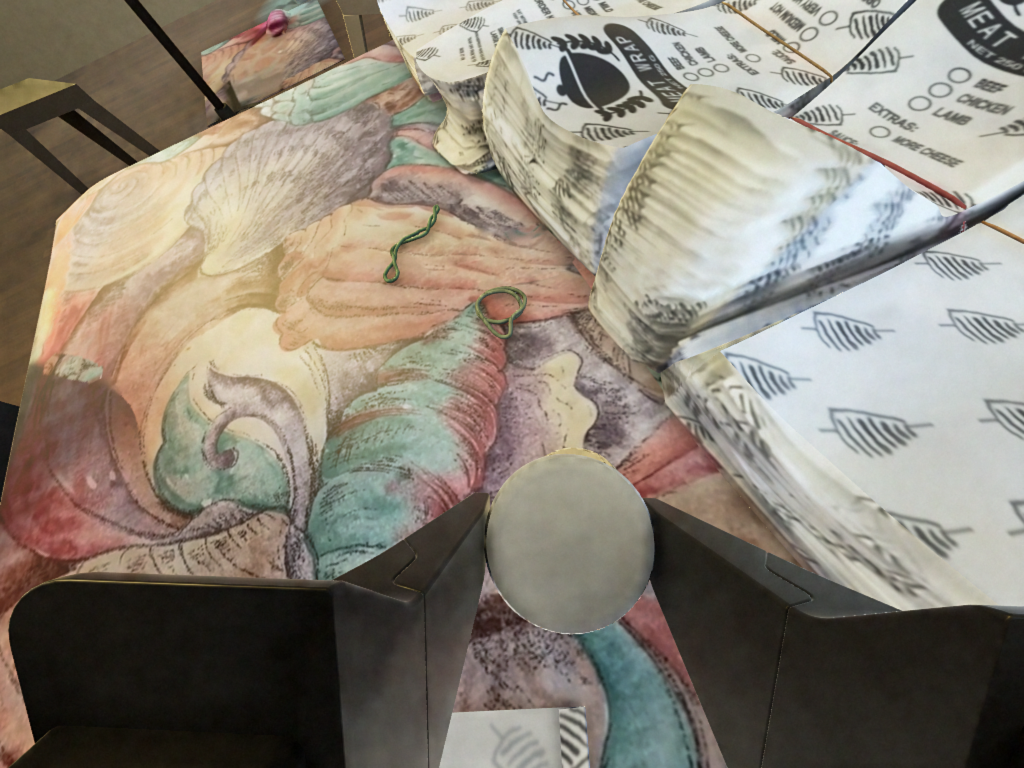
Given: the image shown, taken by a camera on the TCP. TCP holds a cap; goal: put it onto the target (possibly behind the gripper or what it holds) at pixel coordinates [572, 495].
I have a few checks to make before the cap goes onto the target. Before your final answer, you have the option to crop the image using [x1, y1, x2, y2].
[450, 400, 790, 740]
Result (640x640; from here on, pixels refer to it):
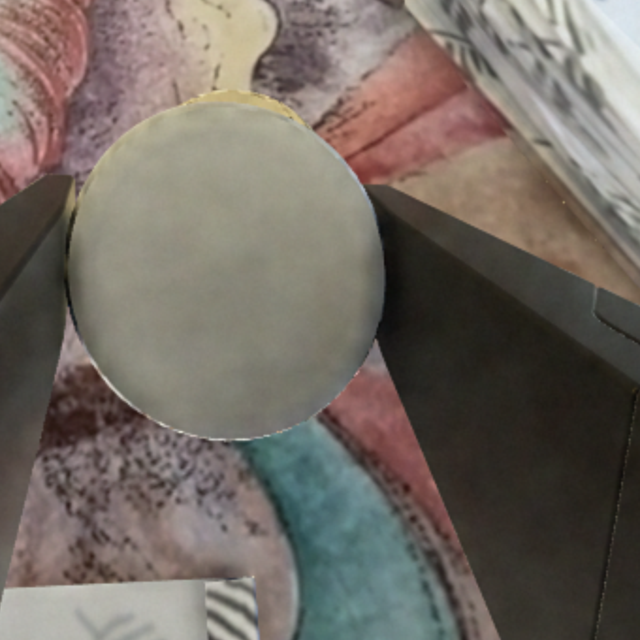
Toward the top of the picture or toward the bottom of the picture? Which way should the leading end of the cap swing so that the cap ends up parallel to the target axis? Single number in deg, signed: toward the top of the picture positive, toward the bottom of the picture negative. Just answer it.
-15
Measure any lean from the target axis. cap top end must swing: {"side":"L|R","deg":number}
{"side":"L","deg":10}
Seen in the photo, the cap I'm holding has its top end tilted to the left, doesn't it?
No
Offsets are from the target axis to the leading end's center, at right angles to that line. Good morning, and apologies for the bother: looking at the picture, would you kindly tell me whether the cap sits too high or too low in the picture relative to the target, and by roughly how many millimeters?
Too low, by 15.8 mm
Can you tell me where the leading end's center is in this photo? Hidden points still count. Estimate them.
[218, 253]
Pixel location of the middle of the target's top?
[229, 179]
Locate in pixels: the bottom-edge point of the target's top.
[235, 277]
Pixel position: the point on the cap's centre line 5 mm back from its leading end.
[222, 262]
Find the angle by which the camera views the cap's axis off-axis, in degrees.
13
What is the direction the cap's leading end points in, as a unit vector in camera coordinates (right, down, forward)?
[0.02, 0.17, 0.99]
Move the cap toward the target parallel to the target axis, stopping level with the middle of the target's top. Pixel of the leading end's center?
[237, 270]
